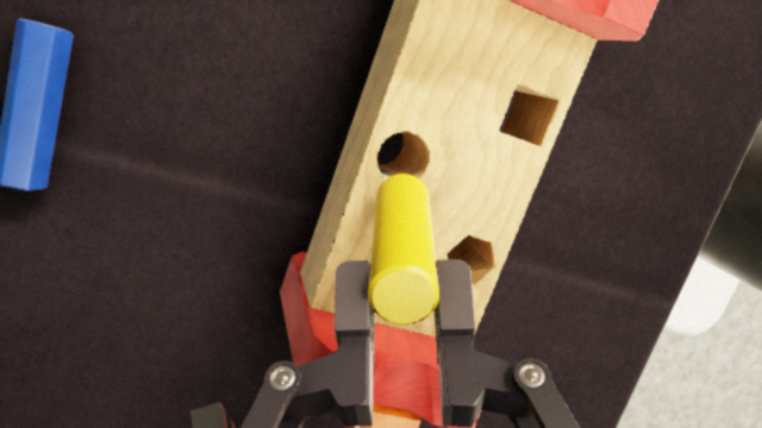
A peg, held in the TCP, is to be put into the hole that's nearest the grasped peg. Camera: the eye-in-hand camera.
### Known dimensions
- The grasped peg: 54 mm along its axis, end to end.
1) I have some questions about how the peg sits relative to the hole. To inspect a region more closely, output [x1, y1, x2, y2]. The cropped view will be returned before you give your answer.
[350, 100, 580, 330]
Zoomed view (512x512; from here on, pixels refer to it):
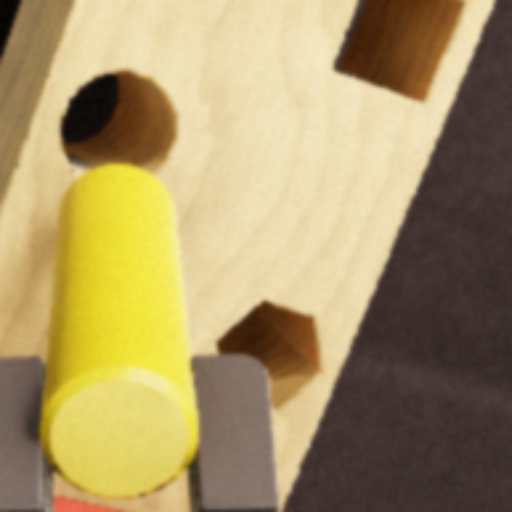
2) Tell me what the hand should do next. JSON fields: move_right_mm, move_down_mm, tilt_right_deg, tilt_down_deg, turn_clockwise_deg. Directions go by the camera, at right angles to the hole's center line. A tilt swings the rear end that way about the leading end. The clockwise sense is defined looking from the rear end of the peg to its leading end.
{"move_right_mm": 2.0, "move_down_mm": -10.1, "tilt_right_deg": 15, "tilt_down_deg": -9, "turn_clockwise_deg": 0}
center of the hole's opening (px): [119, 131]
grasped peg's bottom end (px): [117, 215]
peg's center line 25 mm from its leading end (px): [118, 302]
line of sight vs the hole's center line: 19°
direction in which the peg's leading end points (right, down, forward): [0.03, -0.43, 0.90]
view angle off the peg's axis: 24°
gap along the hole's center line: 6.5 mm
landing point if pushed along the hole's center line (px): [104, 203]
